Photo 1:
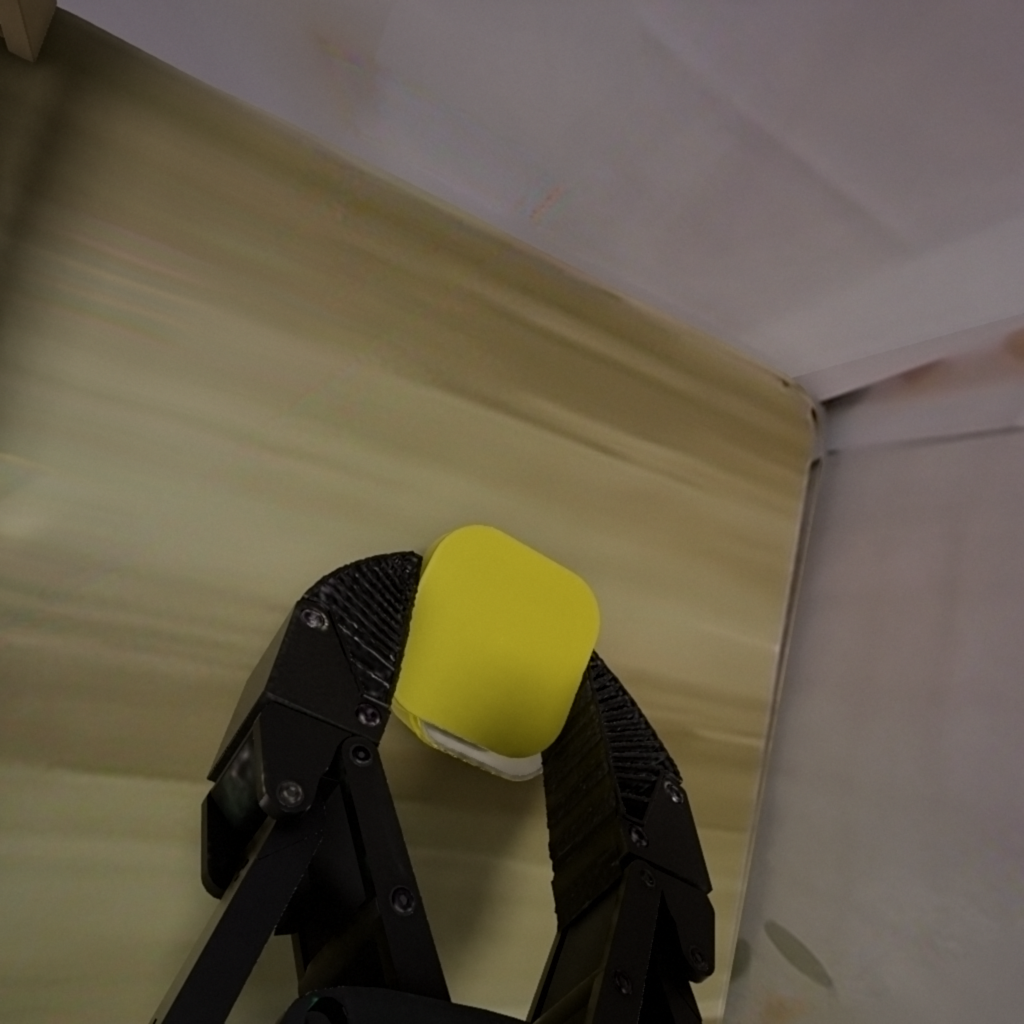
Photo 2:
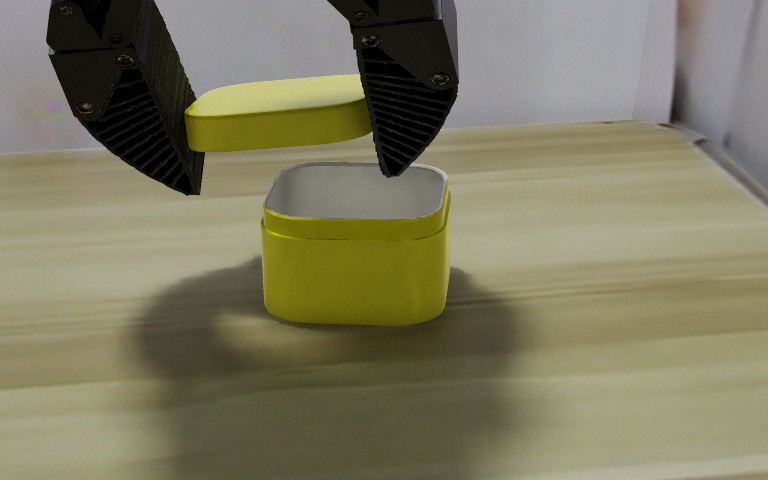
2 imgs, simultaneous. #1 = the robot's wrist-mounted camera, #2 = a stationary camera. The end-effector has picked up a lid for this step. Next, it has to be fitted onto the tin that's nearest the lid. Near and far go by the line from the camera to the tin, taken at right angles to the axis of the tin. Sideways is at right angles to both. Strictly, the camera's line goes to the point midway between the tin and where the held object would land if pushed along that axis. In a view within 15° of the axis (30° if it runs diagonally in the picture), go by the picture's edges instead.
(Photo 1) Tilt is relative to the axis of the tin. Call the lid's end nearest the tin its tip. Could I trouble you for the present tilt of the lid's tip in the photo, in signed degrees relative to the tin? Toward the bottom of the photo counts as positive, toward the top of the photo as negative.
+6°
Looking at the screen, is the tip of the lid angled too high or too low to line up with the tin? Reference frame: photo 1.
Too low
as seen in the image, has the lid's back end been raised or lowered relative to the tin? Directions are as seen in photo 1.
it's been raised.
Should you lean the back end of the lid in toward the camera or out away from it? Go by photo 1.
away
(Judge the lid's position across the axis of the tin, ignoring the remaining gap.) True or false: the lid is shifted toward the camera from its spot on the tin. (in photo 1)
True
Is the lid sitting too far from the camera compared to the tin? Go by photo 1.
No
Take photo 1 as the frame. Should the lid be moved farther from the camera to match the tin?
Yes
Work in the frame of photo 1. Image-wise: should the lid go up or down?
Down
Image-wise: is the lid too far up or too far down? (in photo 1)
Too far up
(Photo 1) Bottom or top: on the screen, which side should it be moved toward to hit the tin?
bottom
